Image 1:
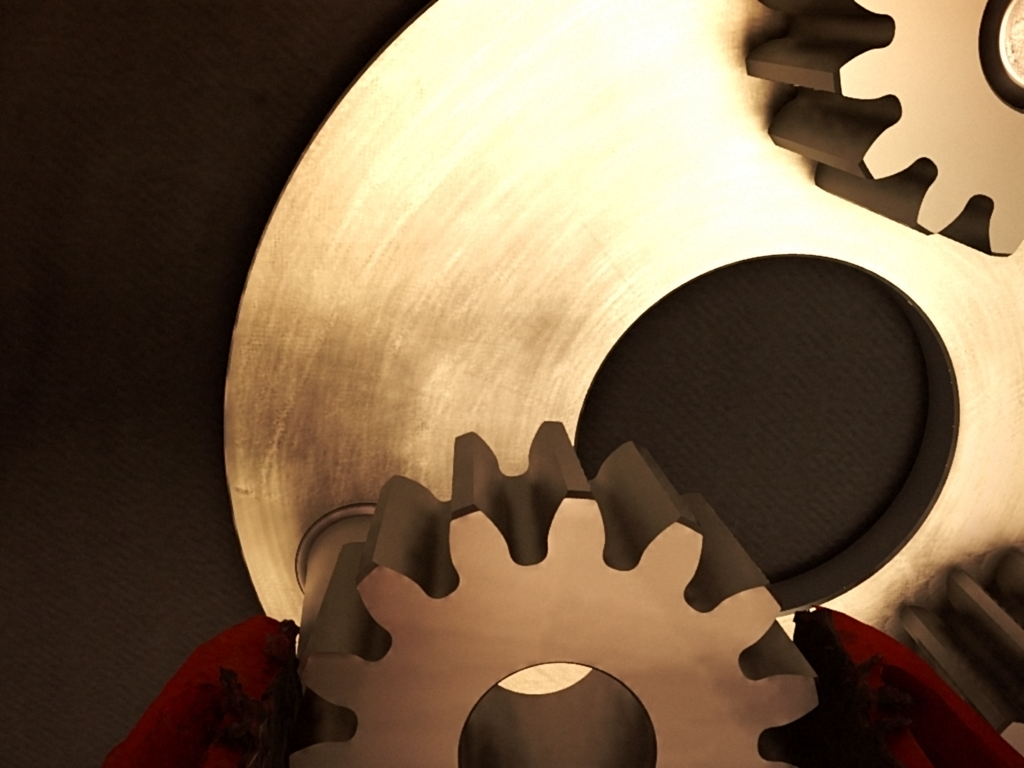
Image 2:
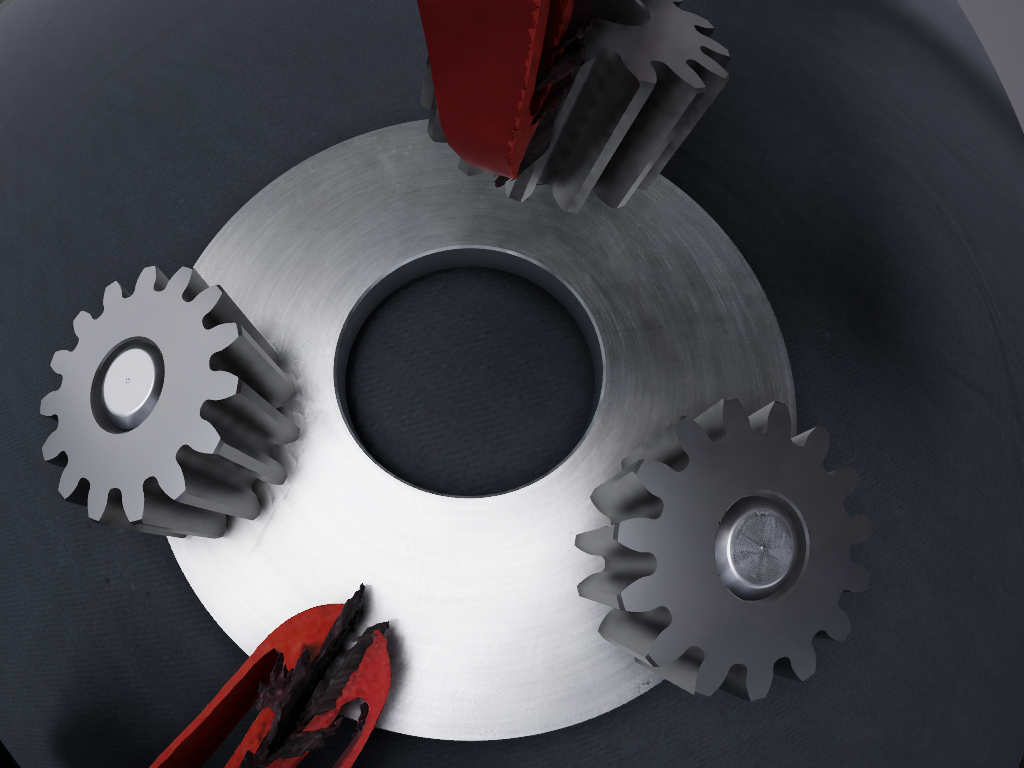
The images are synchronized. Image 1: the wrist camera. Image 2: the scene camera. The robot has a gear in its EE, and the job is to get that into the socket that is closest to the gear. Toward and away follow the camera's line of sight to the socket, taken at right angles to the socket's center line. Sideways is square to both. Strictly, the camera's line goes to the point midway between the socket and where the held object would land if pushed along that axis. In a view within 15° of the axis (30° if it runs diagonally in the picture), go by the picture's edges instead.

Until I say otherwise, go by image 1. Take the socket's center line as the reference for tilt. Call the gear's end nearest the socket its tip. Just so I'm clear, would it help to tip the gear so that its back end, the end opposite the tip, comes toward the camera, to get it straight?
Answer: No
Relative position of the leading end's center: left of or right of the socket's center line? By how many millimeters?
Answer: Left, 33 mm
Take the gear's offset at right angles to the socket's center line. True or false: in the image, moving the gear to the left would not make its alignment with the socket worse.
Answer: False
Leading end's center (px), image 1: (536, 623)
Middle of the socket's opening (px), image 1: (769, 448)
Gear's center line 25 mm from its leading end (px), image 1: (557, 751)
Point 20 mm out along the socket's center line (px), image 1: (831, 520)
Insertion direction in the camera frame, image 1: [-0.12, -0.34, 0.93]
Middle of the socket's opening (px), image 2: (469, 358)
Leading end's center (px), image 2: (544, 119)
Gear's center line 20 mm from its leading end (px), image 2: (585, 26)
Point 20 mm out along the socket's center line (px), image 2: (467, 305)
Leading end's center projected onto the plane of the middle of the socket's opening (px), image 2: (528, 221)
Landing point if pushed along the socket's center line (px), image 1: (505, 498)
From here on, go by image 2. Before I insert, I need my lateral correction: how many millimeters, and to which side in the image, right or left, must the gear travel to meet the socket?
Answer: 9 mm, left
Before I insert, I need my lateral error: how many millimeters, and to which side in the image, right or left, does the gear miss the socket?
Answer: 9 mm, right
